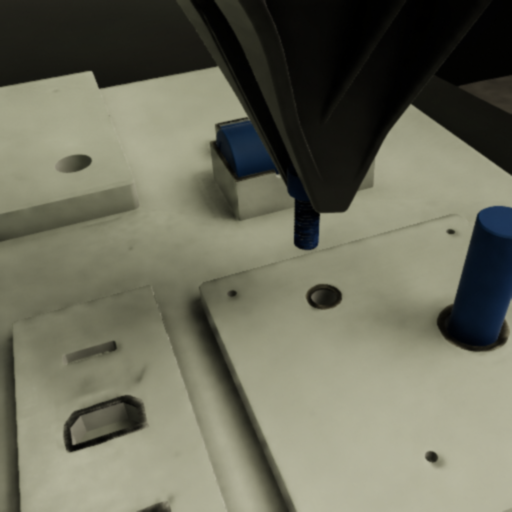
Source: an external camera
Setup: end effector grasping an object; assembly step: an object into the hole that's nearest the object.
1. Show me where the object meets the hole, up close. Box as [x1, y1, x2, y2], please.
[160, 160, 350, 350]
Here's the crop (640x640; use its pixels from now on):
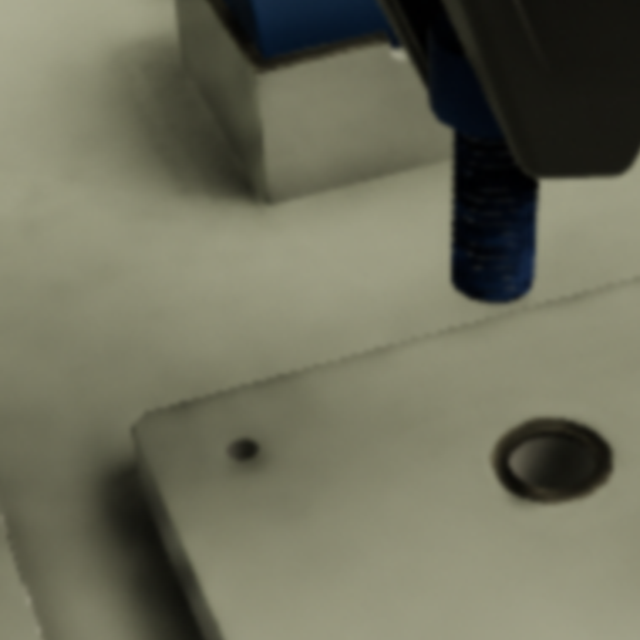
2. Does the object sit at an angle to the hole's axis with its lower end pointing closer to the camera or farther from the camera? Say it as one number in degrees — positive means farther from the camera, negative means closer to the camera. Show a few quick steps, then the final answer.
If it were straight, the object would be seen about 53° from end-on
It's seen about 54° from end-on
Its top leans 54 - 53 = 1° farther from the camera, so its lower end points closer to the camera
So: -1
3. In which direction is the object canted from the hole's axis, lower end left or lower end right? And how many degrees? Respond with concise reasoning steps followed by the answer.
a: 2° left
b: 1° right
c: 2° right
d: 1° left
Lower end at (492, 281)
10 mm back along its center line: (495, 195)
If it were straight, that would be at (491, 197)
The difference has a component of 3.4 px right
At about 10.72 px/mm, that's 3.4 / 10.72 = 0.3 mm
Its top leans asin(0.3 / 10) = 2° that way, so its lower end points left
So: a
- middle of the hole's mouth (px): (552, 459)
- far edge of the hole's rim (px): (551, 431)
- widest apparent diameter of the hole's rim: 86 px
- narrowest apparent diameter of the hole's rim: 58 px
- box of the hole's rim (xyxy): [509, 431, 595, 489]
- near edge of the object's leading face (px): (491, 307)
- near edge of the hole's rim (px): (552, 489)
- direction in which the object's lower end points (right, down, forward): [0.03, 0.79, 0.61]
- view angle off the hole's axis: 47°
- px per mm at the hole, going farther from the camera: 6.5
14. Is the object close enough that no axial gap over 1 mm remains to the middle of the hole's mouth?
no
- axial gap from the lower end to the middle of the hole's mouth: 23.2 mm
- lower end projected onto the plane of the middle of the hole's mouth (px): (494, 458)
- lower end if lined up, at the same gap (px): (555, 282)
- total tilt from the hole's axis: 2°
